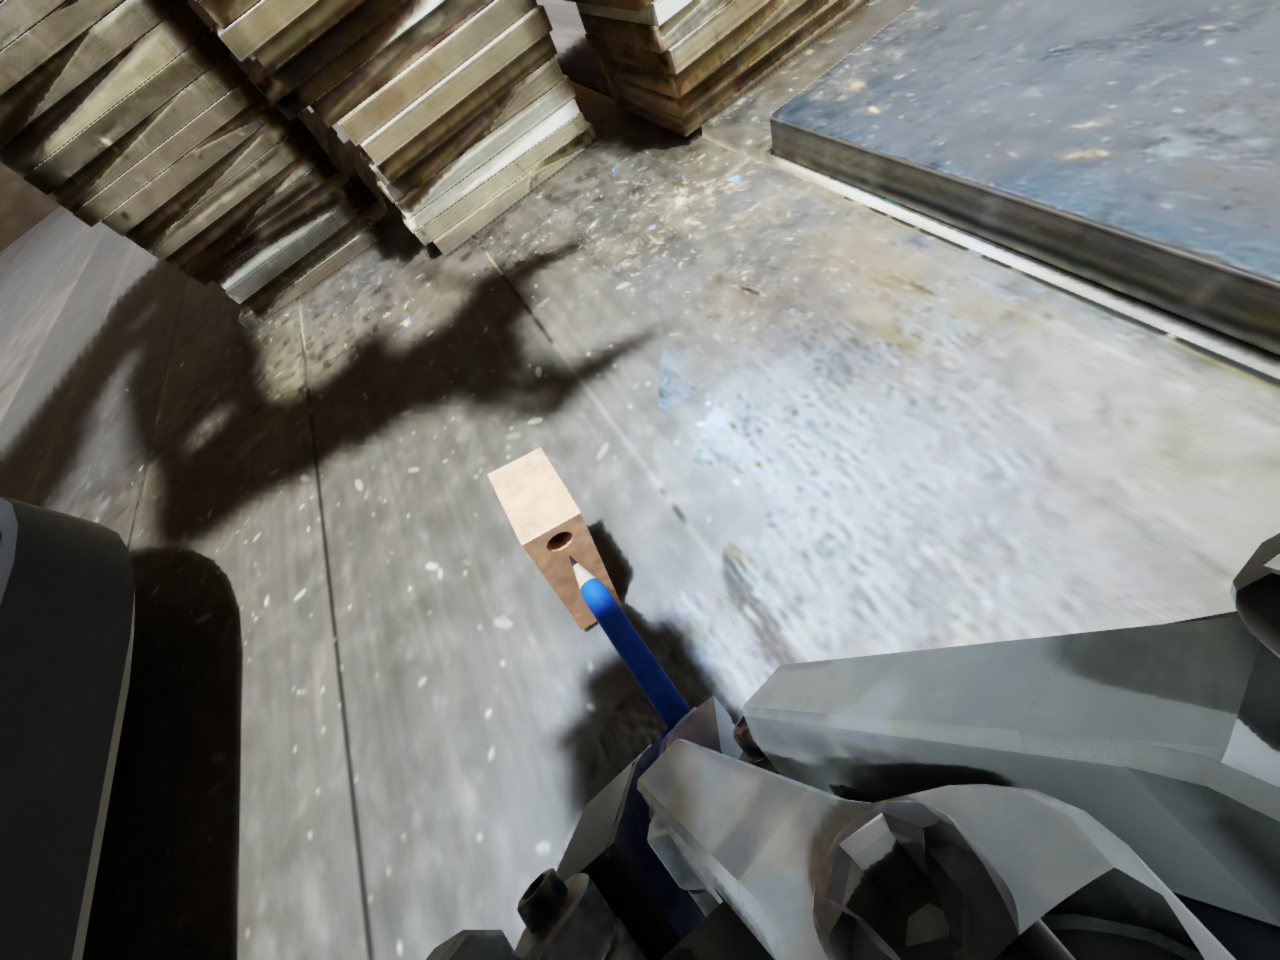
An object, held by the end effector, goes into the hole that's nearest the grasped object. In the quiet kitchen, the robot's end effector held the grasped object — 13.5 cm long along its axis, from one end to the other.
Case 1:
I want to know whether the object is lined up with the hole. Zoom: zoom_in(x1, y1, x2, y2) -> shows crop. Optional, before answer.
zoom_in(460, 520, 610, 670)
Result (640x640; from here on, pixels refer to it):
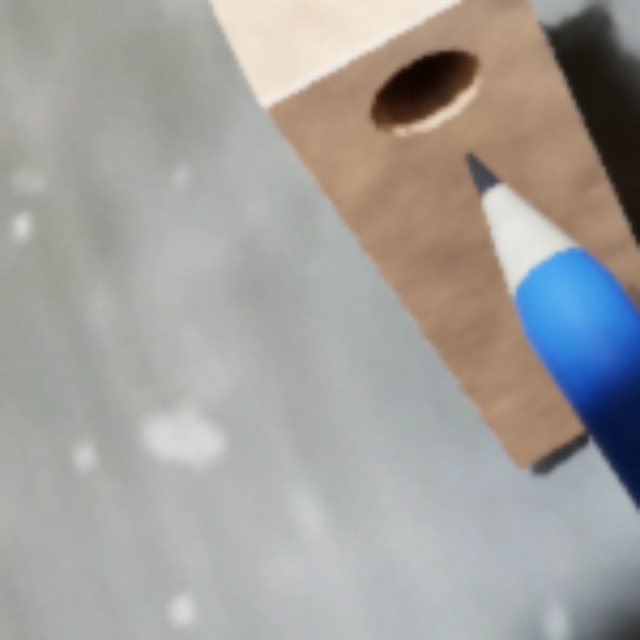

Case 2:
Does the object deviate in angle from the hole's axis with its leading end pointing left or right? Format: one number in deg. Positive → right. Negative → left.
-4

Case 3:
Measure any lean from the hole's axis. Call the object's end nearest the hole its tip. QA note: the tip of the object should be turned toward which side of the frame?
Right

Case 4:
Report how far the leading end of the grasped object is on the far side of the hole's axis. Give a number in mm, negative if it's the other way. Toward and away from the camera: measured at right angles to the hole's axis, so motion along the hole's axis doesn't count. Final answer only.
10

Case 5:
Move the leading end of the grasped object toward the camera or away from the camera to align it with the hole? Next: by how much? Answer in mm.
10 mm toward
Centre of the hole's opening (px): x=427, y=93
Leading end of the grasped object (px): x=468, y=155
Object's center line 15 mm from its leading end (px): x=572, y=310
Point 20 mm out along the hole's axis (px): x=552, y=318

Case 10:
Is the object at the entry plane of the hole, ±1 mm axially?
Yes
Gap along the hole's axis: 0 mm
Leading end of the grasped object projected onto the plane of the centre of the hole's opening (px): x=467, y=154
